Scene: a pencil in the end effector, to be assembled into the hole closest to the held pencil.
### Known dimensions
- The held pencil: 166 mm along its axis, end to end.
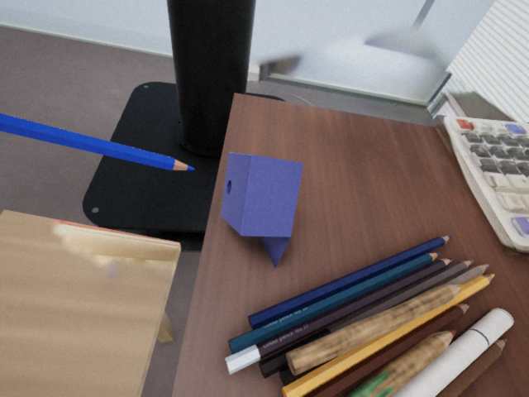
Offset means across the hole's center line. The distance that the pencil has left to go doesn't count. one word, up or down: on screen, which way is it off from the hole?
up

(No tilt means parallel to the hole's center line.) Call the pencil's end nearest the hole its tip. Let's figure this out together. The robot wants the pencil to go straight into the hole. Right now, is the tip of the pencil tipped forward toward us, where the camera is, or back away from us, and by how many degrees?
Back away from us, 6 degrees.

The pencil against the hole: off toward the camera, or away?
away

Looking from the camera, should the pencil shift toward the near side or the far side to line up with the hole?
Near side

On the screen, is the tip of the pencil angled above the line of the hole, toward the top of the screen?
No
